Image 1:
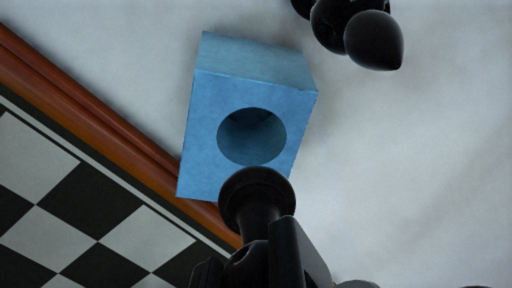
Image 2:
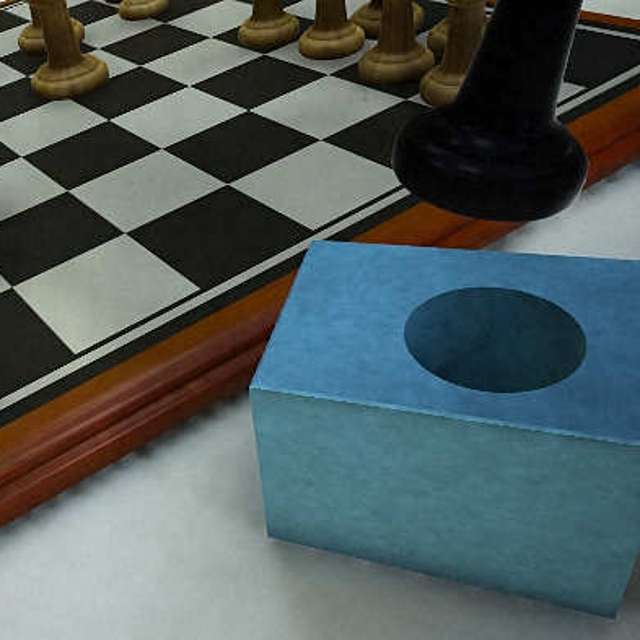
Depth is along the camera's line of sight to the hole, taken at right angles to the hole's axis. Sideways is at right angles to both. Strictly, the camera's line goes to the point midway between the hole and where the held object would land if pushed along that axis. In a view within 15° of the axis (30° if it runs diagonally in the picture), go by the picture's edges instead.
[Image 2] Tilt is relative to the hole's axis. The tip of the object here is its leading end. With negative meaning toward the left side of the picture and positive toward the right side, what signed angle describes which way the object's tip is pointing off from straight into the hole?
-11°

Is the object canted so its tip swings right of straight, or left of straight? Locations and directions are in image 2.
Left

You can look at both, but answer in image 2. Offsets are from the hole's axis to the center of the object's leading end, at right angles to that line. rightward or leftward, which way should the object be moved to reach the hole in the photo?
rightward

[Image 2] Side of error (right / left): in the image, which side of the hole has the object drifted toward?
Left

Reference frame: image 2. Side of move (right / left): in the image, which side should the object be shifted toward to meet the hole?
Right
